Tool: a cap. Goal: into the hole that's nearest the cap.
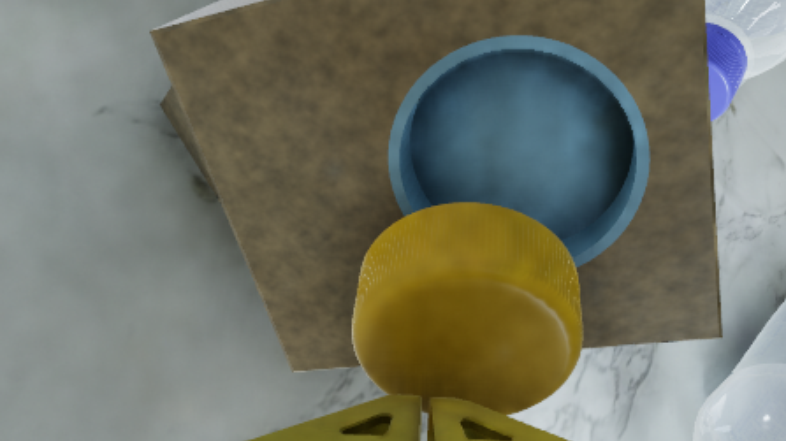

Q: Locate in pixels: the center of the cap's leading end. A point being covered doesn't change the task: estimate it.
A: [467, 290]

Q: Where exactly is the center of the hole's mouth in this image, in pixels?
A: [513, 169]

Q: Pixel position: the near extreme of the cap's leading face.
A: [491, 203]

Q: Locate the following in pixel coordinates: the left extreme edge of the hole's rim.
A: [400, 143]

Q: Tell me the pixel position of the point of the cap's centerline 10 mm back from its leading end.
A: [465, 342]

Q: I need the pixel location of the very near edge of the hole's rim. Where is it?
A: [543, 51]

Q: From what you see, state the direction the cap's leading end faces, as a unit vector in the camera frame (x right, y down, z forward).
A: [0.09, -0.67, 0.74]

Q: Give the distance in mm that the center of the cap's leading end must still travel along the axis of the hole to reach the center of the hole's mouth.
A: 10.1 mm

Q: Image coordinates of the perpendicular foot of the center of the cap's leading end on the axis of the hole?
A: [506, 199]

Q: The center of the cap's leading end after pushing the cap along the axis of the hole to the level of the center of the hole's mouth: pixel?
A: [476, 255]

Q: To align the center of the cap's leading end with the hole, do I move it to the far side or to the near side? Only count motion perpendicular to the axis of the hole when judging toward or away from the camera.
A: Near side

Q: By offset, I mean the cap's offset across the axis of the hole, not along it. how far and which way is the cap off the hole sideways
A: 2.1 mm left

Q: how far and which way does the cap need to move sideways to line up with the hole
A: 2.1 mm right

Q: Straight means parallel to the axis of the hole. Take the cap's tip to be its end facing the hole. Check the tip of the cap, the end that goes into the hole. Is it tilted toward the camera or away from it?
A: Toward the camera

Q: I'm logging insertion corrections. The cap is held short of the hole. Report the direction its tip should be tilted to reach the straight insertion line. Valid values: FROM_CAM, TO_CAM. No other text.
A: FROM_CAM

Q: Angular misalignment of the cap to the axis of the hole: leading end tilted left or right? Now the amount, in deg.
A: Left, 8°

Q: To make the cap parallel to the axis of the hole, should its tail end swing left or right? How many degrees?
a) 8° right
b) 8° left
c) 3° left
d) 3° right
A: b
